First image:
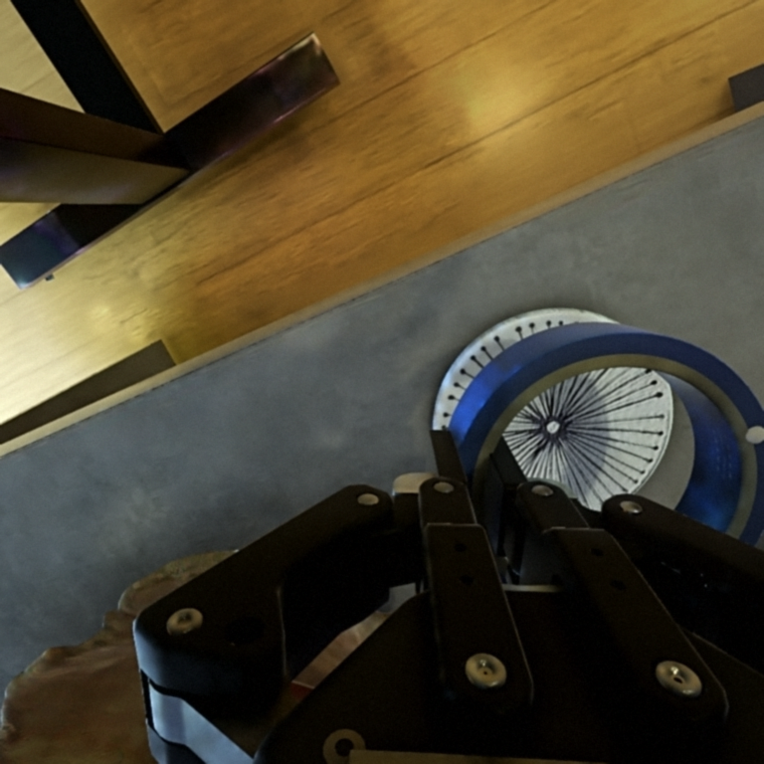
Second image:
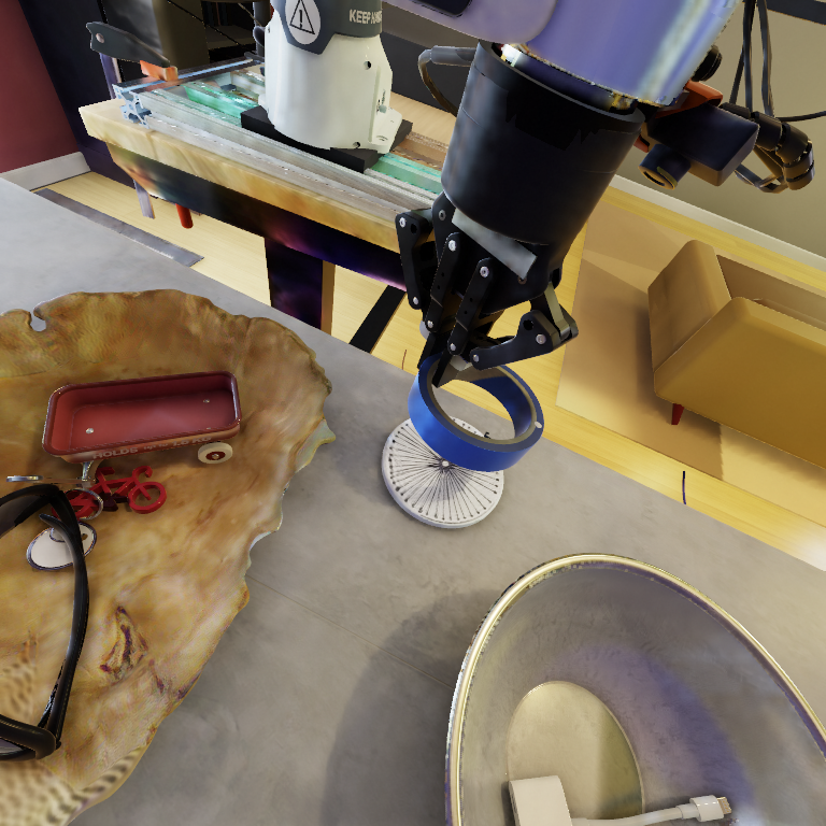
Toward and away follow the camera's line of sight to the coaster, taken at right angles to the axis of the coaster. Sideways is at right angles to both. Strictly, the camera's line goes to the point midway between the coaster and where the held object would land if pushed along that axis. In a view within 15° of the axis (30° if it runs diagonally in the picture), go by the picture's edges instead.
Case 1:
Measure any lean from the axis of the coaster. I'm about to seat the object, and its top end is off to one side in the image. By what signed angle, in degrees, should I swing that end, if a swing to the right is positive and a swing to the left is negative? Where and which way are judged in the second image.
-3°
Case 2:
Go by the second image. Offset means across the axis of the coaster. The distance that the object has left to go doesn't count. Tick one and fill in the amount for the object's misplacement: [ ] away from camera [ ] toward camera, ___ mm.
Away from camera, 11.3 mm
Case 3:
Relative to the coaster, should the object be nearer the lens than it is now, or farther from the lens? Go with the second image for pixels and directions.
Nearer
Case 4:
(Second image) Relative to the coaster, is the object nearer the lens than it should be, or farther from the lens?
Farther
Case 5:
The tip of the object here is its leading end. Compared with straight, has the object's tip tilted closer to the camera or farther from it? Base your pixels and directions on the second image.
Closer to the camera.
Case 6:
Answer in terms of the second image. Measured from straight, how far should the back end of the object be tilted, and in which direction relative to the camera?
5°, toward the camera
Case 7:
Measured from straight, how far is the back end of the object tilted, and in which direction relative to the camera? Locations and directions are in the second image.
5°, away from the camera
